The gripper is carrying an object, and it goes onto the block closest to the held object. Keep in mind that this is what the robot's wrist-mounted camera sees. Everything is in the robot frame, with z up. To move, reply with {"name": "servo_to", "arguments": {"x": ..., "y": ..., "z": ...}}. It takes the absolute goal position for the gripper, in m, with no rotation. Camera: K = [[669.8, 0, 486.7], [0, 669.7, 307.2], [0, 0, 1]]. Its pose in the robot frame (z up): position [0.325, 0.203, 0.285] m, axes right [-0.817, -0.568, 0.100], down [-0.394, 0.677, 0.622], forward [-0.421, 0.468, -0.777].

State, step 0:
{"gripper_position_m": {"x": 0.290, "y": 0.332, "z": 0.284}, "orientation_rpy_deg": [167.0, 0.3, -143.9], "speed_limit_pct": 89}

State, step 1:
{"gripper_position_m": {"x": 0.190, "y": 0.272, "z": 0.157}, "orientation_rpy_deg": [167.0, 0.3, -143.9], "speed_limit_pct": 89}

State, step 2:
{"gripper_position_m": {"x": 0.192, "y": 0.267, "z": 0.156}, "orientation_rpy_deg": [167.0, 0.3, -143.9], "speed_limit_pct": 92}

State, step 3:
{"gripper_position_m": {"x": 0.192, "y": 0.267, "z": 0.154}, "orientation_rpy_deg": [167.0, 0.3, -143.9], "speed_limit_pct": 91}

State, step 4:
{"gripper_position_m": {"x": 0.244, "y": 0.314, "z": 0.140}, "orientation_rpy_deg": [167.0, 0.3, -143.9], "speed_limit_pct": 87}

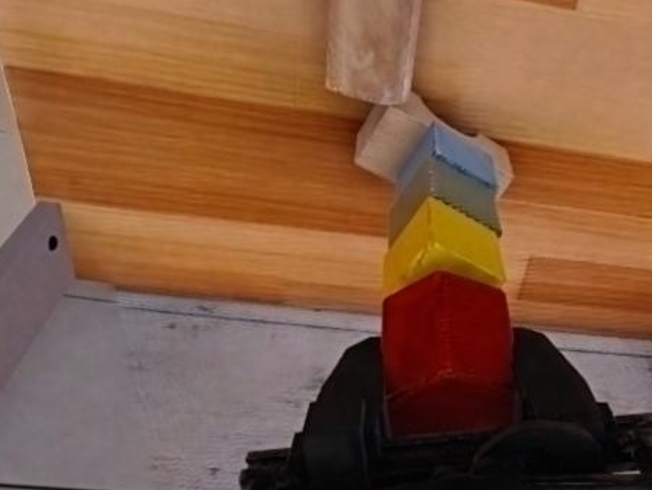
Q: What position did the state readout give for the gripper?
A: {"x": 0.244, "y": 0.314, "z": 0.140}
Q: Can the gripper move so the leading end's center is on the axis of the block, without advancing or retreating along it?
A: {"name": "servo_to", "arguments": {"x": 0.247, "y": 0.309, "z": 0.140}}
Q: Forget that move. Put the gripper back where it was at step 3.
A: {"name": "servo_to", "arguments": {"x": 0.192, "y": 0.267, "z": 0.154}}
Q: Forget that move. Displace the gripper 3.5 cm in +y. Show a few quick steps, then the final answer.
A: Now at {"x": 0.244, "y": 0.314, "z": 0.140}
Move by {"x": 0.000, "y": 0.035, "z": 0.000}
x: 0.244 + 0.000 = 0.244
y: 0.314 + 0.035 = 0.349
z: 0.140 + 0.000 = 0.140
=> {"name": "servo_to", "arguments": {"x": 0.244, "y": 0.349, "z": 0.140}}
